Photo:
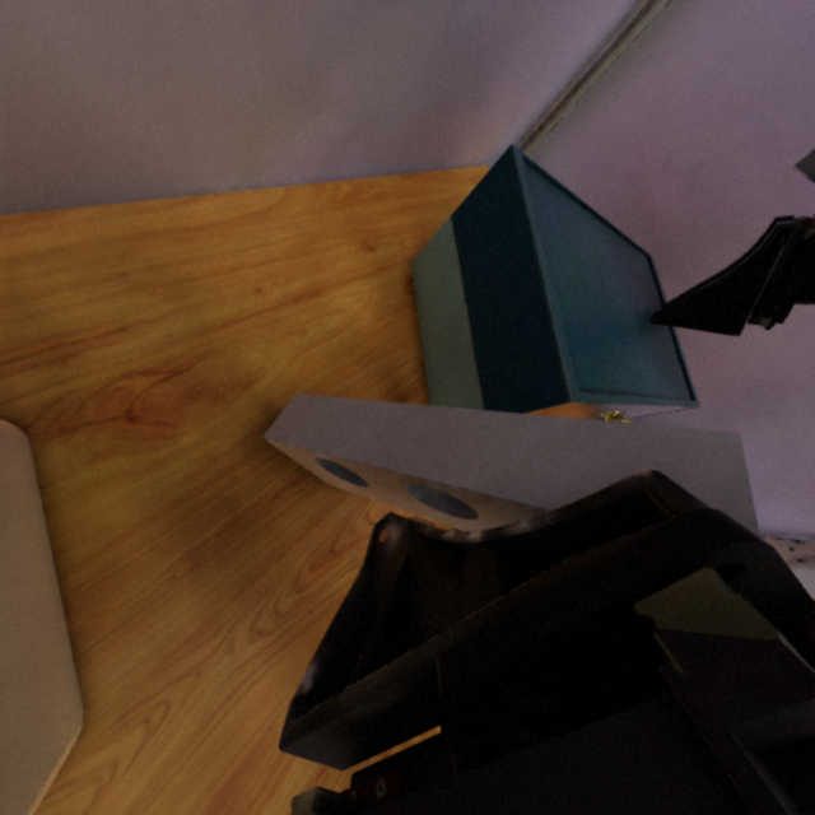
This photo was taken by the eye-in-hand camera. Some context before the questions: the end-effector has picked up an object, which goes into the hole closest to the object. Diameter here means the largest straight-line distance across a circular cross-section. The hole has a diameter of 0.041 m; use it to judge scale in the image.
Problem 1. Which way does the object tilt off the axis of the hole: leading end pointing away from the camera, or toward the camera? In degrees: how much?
toward, 4°

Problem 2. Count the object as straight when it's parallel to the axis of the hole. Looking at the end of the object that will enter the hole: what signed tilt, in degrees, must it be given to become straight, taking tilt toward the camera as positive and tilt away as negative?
-4°

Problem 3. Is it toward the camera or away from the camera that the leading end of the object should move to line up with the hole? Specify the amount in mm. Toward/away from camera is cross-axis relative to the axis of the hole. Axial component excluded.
Unclear from this view: probably between 4.0 mm toward and 8.0 mm away. A closer look or another angle would help.

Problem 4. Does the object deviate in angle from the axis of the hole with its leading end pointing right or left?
right

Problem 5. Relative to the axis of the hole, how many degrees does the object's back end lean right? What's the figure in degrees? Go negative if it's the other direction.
-8

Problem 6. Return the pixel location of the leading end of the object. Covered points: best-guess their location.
(432, 522)

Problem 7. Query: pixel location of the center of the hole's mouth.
(440, 502)

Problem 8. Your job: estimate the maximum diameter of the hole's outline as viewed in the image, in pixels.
80 px

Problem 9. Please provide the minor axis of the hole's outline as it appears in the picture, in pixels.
19 px

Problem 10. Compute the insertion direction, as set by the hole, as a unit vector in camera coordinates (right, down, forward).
[0.39, -0.79, 0.47]

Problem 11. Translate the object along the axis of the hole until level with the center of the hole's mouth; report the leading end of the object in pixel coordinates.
(440, 500)
